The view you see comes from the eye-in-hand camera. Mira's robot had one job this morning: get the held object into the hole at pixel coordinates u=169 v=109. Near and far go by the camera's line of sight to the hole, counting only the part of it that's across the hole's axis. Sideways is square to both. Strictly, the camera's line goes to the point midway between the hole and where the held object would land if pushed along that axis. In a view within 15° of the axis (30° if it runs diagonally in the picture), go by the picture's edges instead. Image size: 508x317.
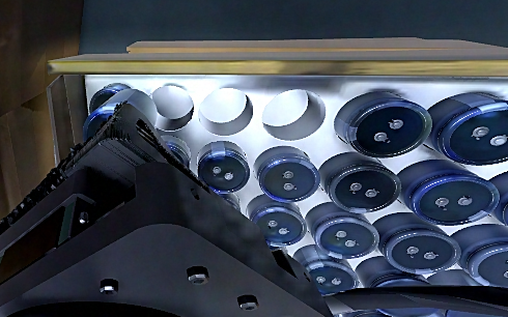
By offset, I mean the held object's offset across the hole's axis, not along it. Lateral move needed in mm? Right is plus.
23.6 mm
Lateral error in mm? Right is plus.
-23.6 mm
